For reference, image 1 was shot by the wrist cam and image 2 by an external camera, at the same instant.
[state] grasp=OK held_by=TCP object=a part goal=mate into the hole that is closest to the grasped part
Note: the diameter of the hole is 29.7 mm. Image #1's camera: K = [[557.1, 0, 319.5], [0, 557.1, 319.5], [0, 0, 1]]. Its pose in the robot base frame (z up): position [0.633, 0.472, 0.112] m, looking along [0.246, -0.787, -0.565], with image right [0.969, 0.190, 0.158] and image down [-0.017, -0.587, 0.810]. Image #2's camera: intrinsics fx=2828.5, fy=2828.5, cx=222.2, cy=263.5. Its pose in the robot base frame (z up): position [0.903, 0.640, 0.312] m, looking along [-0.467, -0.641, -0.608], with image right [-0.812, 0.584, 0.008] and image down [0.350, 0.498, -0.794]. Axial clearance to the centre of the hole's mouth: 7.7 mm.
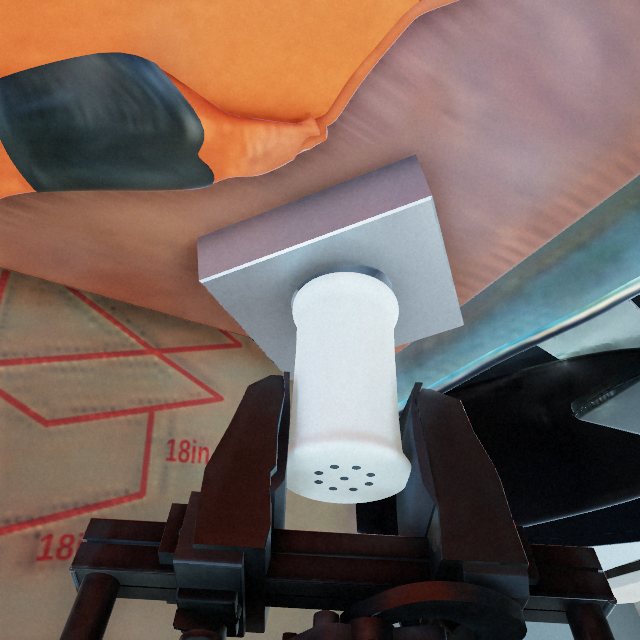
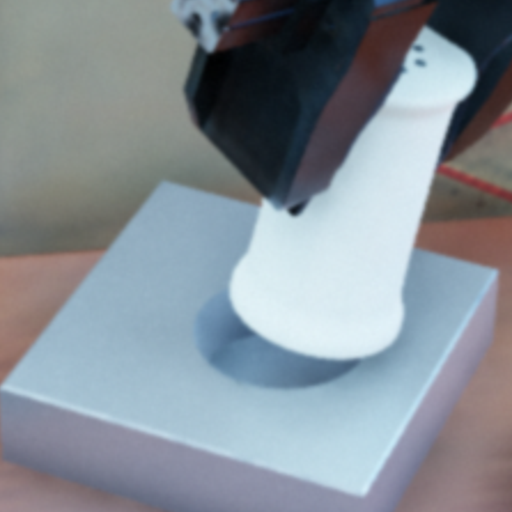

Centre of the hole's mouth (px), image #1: (341, 298)
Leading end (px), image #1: (345, 307)
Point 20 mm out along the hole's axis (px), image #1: (355, 357)
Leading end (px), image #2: (314, 309)
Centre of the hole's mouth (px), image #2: (282, 331)
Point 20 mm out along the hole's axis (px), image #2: (285, 235)
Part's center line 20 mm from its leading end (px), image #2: (341, 208)
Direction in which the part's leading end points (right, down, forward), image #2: [-0.20, 0.82, 0.53]
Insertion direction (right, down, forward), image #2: [-0.01, 0.79, 0.61]
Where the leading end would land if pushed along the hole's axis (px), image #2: (312, 346)
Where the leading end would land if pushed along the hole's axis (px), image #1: (340, 285)
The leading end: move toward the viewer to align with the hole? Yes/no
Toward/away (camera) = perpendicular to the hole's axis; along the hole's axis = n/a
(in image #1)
No
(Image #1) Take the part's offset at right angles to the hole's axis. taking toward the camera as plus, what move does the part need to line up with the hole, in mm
-6.2 mm
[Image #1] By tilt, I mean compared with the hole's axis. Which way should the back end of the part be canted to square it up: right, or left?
It should be canted right.
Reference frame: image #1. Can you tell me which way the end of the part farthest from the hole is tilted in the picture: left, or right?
Left
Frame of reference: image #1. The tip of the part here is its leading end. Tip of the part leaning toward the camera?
No
